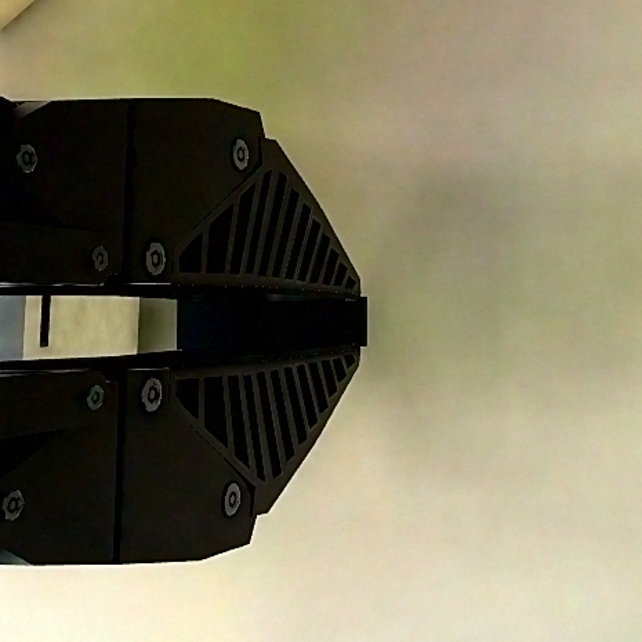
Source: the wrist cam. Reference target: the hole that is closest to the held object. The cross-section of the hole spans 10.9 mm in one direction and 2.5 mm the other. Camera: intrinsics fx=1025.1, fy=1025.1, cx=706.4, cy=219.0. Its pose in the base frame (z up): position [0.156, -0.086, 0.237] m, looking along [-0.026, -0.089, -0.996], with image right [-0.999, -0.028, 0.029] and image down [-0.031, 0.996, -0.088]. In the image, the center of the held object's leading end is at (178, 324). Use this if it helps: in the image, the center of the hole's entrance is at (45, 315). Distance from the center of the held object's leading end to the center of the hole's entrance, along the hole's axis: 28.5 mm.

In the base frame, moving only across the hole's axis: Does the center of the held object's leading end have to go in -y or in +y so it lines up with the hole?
-y
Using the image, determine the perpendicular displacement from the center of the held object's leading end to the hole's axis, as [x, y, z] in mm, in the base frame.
[0.1, -1.8, -3.8]
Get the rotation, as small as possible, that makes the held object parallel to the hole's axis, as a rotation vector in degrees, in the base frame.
[0, -3, -1]
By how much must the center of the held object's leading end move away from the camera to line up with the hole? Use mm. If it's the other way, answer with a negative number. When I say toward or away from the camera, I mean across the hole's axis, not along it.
+3.8
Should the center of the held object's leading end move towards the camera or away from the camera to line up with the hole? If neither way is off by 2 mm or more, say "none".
away
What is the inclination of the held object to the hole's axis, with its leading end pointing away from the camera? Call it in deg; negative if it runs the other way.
+3
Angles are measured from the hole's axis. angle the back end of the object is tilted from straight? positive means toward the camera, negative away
+3°
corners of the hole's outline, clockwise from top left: (43, 288), (50, 288), (47, 342), (40, 343)
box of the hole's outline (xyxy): [40, 288, 50, 343]
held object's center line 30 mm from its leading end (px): (327, 322)
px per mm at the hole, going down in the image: 5.0
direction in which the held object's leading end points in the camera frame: [-1.00, 0.02, 0.03]
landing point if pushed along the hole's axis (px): (33, 324)
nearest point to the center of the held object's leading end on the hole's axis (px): (187, 315)
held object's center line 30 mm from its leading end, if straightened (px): (330, 324)
